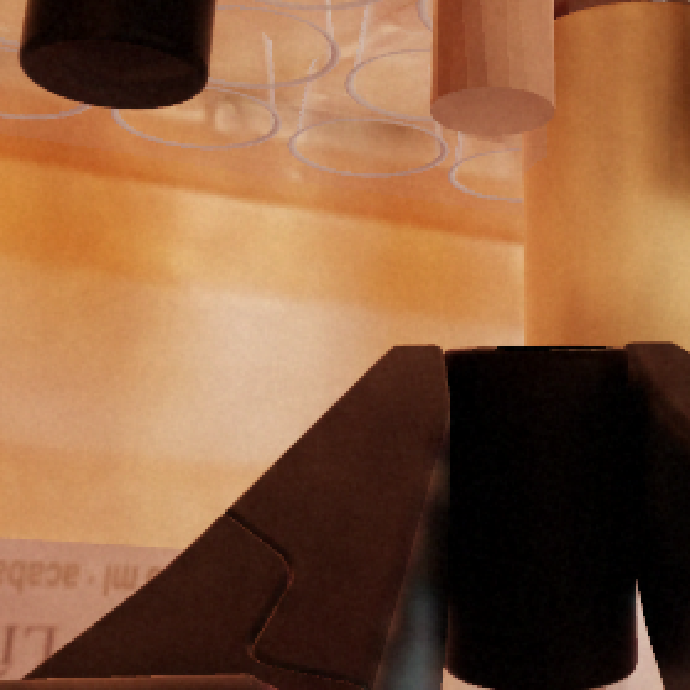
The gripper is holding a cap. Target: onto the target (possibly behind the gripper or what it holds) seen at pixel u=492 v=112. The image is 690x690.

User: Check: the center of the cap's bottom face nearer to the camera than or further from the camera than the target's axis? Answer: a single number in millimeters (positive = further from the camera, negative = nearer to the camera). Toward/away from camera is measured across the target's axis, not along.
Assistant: -4.4

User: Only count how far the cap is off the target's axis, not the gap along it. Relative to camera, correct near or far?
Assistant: Far

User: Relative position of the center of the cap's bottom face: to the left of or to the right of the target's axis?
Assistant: right

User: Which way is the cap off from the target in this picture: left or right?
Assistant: right

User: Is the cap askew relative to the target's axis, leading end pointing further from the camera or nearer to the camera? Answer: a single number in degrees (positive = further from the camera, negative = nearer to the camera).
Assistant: -15

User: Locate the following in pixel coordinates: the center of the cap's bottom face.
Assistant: (535, 348)

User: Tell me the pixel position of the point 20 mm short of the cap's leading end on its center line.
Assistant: (540, 615)

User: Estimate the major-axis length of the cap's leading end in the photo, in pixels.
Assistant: 187 px

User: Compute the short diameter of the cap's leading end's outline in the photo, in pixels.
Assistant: 5 px

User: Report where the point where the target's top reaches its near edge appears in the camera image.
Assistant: (491, 86)

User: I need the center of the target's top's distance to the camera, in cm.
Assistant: 11.8 cm

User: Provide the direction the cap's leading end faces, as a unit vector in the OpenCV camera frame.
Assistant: [-0.01, -0.99, 0.16]

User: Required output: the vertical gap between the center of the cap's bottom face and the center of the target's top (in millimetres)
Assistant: 22.0 mm

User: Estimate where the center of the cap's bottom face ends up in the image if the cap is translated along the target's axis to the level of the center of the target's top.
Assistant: (532, 91)
